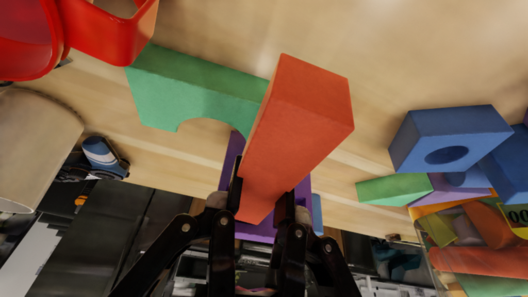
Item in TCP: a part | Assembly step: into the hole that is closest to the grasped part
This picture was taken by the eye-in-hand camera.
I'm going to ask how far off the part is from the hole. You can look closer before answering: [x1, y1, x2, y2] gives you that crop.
[180, 130, 320, 270]
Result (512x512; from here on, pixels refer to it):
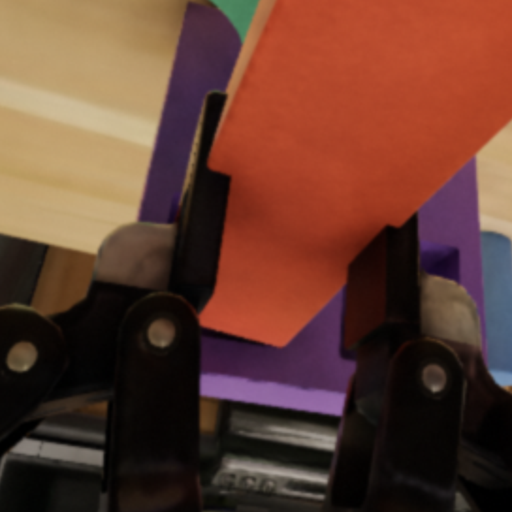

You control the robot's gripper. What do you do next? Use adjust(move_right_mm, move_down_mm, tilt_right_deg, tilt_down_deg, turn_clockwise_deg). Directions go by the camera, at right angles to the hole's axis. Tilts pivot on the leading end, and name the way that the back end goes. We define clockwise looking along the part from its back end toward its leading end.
adjust(0.2, -3.1, 1, 1, -6)

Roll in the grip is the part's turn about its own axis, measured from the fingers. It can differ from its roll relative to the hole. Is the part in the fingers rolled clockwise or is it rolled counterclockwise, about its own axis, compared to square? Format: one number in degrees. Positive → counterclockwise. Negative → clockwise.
-6

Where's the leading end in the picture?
(235, 264)

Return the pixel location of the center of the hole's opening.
(227, 266)

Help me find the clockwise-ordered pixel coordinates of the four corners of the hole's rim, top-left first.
(174, 190), (298, 215), (285, 349), (146, 326)

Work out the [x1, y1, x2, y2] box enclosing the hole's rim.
[146, 190, 298, 349]

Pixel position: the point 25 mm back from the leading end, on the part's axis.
(255, 232)

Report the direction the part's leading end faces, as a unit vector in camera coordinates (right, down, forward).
[-0.29, 0.55, 0.79]

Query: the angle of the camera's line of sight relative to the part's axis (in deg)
22

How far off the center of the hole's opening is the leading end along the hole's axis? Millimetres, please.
11.8 mm

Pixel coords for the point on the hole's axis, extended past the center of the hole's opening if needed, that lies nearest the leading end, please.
(236, 254)

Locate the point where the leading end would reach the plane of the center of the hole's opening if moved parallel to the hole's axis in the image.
(226, 277)
